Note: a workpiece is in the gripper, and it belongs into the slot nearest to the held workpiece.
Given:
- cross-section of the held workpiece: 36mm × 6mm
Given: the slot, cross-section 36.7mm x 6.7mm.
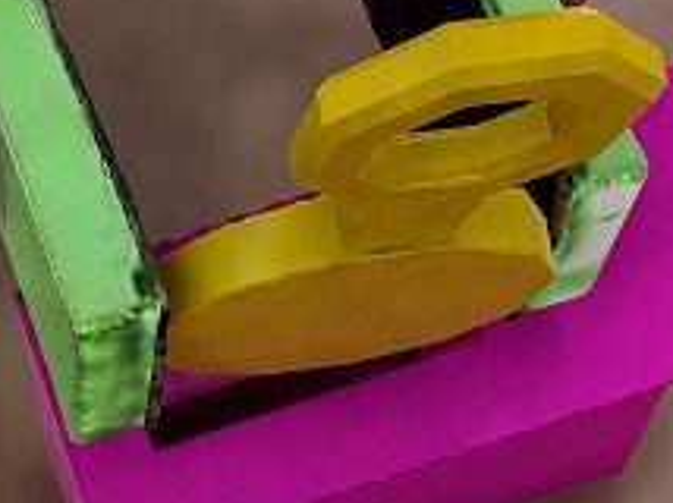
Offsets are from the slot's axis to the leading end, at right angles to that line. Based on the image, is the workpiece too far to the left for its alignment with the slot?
Yes
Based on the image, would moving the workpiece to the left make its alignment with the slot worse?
Yes
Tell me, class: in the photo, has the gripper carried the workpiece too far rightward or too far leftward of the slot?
It has carried it too far leftward.
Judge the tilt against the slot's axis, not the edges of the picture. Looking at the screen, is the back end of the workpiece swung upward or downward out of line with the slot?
upward
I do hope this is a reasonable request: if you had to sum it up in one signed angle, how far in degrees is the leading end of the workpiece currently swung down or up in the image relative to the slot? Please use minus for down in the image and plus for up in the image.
-8°
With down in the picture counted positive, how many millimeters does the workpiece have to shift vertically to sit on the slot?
1.9 mm
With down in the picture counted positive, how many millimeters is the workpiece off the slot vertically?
-1.9 mm
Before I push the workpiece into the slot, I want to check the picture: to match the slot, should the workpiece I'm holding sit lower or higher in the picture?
lower
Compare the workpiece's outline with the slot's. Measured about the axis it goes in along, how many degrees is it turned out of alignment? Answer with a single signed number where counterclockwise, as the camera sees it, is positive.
-11 degrees
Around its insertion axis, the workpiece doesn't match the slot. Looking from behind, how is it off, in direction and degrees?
Clockwise by 11°
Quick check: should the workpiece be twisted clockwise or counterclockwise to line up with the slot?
counterclockwise
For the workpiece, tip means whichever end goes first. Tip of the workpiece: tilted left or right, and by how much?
Left by 5°
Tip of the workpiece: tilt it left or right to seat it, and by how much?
Right by 5°
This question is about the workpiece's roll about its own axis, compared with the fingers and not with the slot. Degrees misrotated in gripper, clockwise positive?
+10°
